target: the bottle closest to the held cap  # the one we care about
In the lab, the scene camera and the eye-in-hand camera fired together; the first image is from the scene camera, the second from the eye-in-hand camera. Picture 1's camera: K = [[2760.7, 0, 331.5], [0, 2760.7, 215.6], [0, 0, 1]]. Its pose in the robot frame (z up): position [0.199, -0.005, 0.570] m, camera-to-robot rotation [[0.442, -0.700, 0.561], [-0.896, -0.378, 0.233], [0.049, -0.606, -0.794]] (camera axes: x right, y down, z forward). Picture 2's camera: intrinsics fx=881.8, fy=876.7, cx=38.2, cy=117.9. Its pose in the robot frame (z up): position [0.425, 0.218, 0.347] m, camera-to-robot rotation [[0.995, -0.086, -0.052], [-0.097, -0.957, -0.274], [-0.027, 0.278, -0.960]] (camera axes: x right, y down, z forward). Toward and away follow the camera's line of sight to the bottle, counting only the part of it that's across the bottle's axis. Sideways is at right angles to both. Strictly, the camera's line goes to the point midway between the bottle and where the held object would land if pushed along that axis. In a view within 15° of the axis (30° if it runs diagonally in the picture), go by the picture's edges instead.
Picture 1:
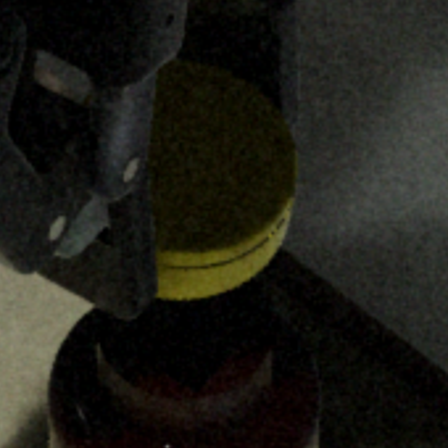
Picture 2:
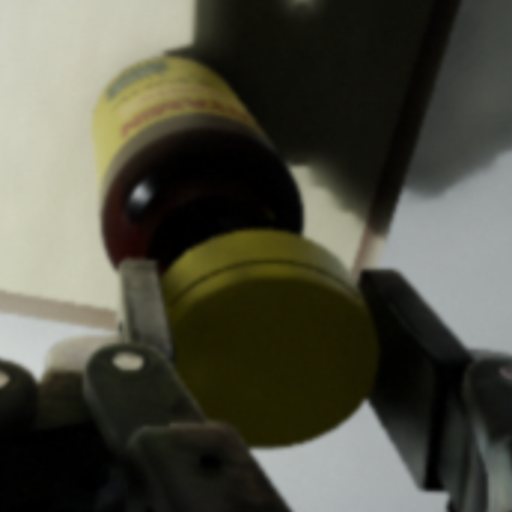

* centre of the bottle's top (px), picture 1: [185, 325]
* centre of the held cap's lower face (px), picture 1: [173, 198]
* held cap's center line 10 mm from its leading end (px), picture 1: [179, 167]
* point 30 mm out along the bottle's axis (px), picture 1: [186, 224]
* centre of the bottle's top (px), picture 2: [216, 260]
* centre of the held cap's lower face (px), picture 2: [253, 318]
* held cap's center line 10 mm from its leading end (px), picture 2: [262, 352]
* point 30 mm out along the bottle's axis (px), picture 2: [241, 326]
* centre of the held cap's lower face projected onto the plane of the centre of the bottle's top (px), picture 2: [223, 245]
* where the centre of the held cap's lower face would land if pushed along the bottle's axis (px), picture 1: [172, 310]
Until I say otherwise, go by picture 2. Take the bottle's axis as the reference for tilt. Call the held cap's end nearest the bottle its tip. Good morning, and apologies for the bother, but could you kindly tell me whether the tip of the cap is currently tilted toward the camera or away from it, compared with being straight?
Toward
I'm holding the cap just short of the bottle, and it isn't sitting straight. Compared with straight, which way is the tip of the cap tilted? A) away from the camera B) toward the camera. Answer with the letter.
B
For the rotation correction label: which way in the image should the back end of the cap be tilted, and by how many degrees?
Right, 4.6°
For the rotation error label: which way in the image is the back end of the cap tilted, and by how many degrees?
Left, 4.6°
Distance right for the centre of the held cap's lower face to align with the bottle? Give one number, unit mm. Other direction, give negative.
-2.7
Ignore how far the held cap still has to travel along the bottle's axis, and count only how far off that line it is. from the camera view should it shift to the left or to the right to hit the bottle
to the left
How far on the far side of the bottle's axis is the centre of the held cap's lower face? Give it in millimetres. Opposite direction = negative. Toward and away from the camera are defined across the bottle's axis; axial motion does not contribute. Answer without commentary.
-2.8
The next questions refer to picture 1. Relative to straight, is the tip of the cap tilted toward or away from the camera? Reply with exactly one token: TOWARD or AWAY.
AWAY
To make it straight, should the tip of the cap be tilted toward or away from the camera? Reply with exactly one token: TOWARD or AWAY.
TOWARD
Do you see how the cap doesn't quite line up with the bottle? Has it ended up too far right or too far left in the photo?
It's ended up too far left.
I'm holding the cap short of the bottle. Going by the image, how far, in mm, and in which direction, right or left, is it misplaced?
2.3 mm, left
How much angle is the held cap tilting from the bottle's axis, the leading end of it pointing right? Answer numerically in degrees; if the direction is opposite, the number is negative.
-5.9
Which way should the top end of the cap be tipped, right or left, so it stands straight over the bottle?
It should be tipped left.
